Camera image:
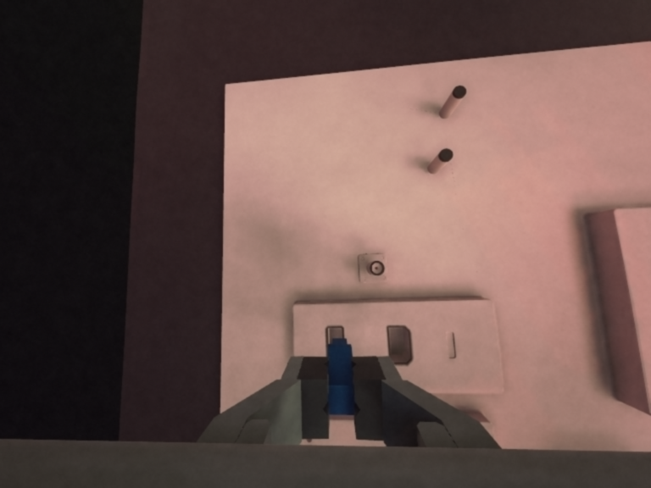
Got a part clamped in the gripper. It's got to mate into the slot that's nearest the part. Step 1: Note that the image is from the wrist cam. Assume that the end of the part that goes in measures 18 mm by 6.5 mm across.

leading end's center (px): (340, 358)
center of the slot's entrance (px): (335, 345)
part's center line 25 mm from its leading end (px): (342, 397)
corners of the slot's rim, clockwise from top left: (327, 328), (342, 327), (343, 363), (329, 363)
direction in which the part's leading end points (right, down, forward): [0.05, 0.02, 1.00]
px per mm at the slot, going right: 1.7
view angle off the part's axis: 27°
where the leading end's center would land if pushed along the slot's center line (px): (340, 335)
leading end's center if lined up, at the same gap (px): (333, 371)

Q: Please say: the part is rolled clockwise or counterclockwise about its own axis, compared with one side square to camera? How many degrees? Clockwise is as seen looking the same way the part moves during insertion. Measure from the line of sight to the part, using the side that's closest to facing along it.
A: 0°

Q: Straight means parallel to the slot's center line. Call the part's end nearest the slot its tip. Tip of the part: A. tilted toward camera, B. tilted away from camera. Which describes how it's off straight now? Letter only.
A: A

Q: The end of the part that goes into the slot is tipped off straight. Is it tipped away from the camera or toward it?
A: toward

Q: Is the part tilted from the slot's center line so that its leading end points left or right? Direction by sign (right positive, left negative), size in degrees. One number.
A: -2

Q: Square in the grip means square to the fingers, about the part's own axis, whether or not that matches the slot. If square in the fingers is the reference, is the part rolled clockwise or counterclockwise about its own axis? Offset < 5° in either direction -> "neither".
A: neither

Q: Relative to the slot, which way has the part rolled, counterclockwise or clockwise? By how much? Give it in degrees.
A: 0°

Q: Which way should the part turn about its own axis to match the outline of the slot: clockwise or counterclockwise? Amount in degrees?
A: 0°

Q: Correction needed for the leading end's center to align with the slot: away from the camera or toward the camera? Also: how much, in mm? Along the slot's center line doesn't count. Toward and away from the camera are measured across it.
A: away, 6.0 mm

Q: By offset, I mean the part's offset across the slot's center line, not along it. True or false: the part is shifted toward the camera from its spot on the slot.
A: True
